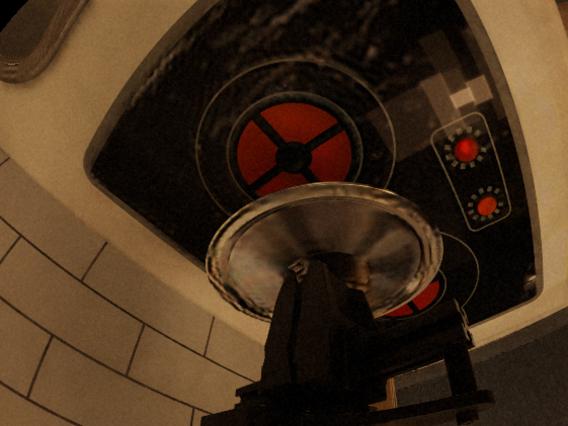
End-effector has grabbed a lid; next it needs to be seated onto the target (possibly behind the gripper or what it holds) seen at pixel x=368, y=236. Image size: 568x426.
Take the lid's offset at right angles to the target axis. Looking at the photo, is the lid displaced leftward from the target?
Yes
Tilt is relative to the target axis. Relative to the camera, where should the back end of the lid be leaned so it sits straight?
Toward the camera
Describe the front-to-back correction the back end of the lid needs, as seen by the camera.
Leaning toward the camera
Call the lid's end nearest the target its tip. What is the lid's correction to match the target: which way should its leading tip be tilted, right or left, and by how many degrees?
Right, 2.2 degrees
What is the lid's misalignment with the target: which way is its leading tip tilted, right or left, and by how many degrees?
Left, 2.2 degrees
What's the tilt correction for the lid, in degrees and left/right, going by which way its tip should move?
2.2° right
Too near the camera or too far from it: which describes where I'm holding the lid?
Too near the camera.
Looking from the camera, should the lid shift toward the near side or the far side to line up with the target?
Far side
